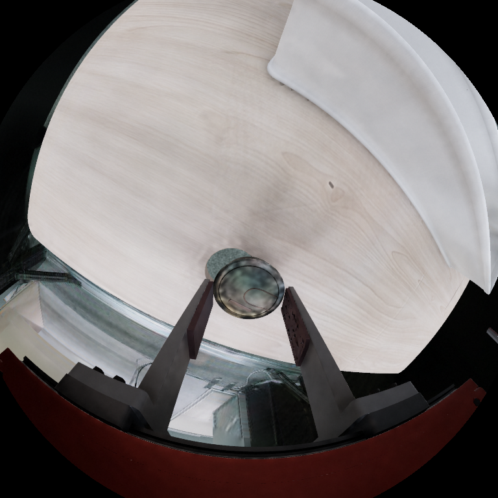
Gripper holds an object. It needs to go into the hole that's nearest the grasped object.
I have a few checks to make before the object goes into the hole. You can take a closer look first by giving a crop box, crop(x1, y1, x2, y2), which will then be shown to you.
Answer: crop(170, 200, 320, 350)
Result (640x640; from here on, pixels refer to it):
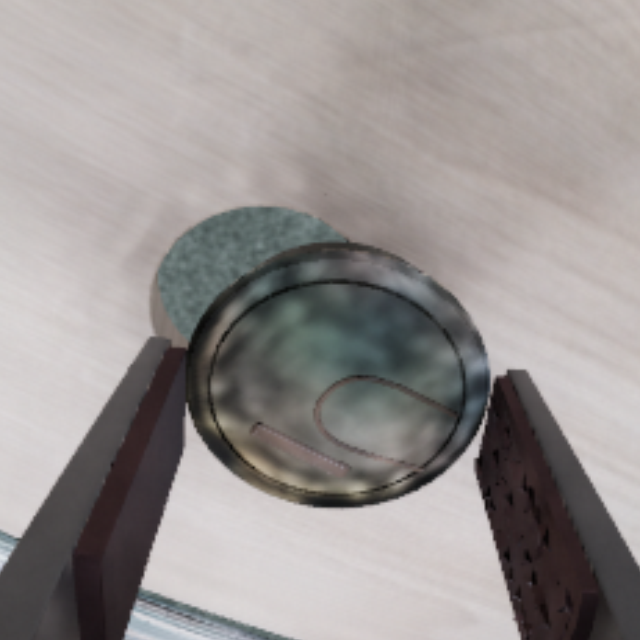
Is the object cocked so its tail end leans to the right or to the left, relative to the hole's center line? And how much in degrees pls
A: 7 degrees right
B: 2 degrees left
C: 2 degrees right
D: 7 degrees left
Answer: D
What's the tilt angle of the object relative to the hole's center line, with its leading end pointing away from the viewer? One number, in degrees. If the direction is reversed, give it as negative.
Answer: 1
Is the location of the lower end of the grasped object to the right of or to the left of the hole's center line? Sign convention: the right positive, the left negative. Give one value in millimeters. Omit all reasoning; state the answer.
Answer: 13
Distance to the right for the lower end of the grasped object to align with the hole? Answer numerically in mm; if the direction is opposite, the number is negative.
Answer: -13
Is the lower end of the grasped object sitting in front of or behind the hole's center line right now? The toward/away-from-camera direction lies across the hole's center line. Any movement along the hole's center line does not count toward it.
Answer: in front
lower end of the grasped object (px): [335, 352]
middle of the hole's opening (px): [262, 311]
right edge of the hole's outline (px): [374, 298]
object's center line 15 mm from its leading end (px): [334, 399]
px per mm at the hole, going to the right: 5.0
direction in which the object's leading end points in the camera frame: [0.01, -0.34, 0.94]
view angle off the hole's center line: 27 degrees
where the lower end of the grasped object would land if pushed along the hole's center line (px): [324, 296]
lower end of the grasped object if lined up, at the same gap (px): [264, 370]
